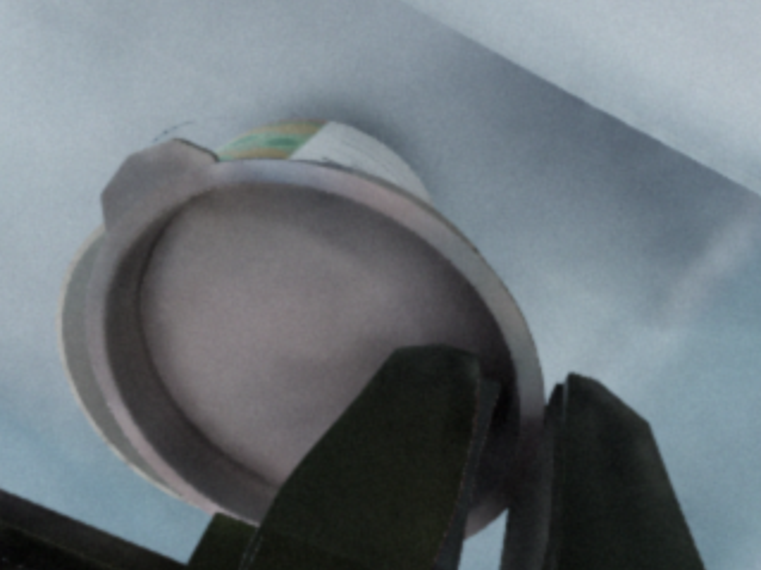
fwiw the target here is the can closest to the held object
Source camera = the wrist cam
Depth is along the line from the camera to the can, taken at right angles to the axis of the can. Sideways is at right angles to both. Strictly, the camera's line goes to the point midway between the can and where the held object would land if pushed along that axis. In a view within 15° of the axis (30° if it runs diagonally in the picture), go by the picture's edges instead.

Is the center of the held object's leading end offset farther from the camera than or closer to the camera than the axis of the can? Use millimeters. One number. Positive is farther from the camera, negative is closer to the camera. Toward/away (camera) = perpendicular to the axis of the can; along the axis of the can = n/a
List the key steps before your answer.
Leading end at [318, 345], can at [222, 372]
Gap along the axis ≈ 3.6 mm
Pushed straight in, it lands at [324, 334]
Its miss has a component of 87.0 px closer to the camera
Scale that way ≈ 5.03 px/mm
Offset = 87.0 / 5.03 = 17.3 mm
=> -17.3
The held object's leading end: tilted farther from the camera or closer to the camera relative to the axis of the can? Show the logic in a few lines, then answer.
Leading end at [318, 345]
10 mm back along its center line: [297, 385]
If it were straight, that would be at [299, 381]
The difference has a component of 3.9 px farther from the camera
At about 5.8 px/mm, that's 3.9 / 5.8 = 0.7 mm
Its tail end leans asin(0.7 / 10) = 4° that way, so its leading end points closer to the camera
=> closer
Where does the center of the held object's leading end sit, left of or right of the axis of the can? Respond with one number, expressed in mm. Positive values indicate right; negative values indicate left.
+10.7
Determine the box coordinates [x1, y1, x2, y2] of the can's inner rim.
[62, 200, 398, 515]
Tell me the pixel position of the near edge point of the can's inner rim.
[305, 233]
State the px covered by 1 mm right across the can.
6.0
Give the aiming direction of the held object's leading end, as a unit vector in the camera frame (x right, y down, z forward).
[0.29, -0.42, 0.86]
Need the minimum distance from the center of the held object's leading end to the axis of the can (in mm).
20.3
